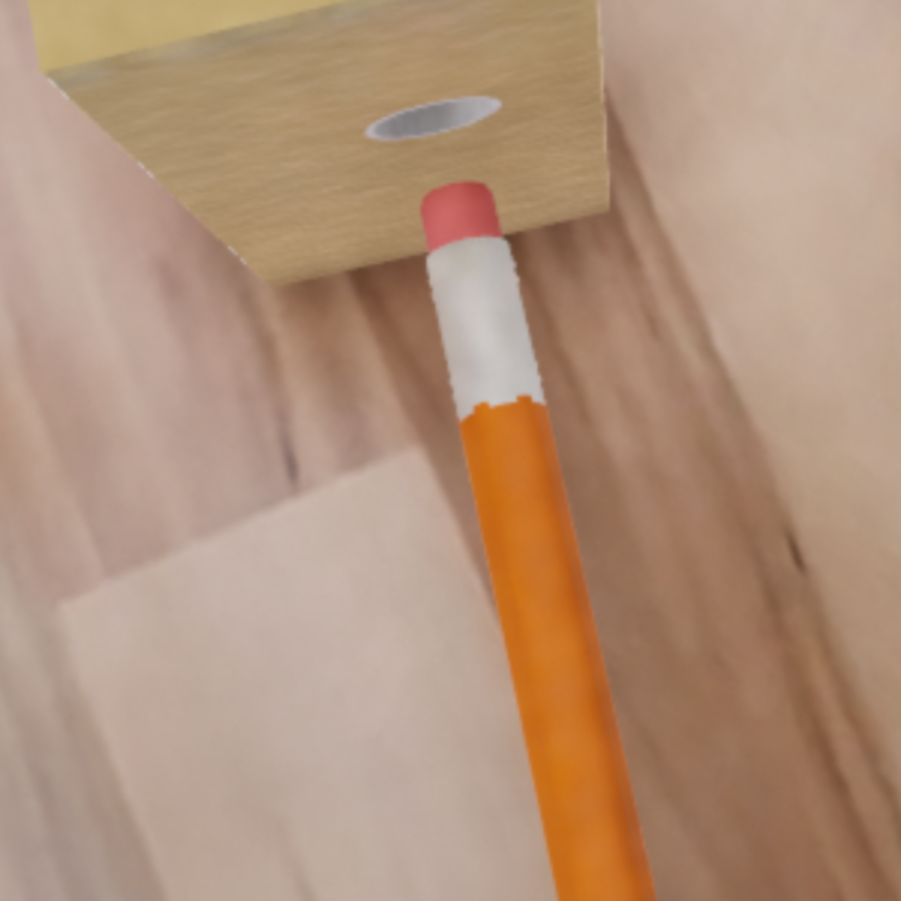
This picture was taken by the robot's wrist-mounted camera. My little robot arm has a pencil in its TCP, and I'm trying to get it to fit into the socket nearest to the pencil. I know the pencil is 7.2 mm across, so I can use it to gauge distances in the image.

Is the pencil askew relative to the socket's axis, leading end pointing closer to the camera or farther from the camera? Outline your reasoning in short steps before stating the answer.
If it were straight, the pencil would be seen about 79° from end-on
It's seen about 69° from end-on
Its tail end leans 79 - 69 = 10° closer to the camera, so its leading end points farther from the camera
Answer: Farther
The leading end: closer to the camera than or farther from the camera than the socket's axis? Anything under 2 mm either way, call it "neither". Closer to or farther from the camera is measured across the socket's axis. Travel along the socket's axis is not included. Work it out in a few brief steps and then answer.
Leading end at [454, 191], socket at [433, 118]
Gap along the axis ≈ 6.5 mm
Pushed straight in, it lands at [437, 116]
Its miss has a component of 1.0 px closer to the camera
Scale that way ≈ 2.61 px/mm
Offset = 1.0 / 2.61 = 0.4 mm
Answer: neither
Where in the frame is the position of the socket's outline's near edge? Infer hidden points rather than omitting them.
[430, 105]
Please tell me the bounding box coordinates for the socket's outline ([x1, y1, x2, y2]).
[371, 99, 494, 137]
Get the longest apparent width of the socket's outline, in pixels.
125
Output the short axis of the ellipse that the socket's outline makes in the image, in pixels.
27
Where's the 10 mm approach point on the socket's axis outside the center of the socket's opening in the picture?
[459, 233]
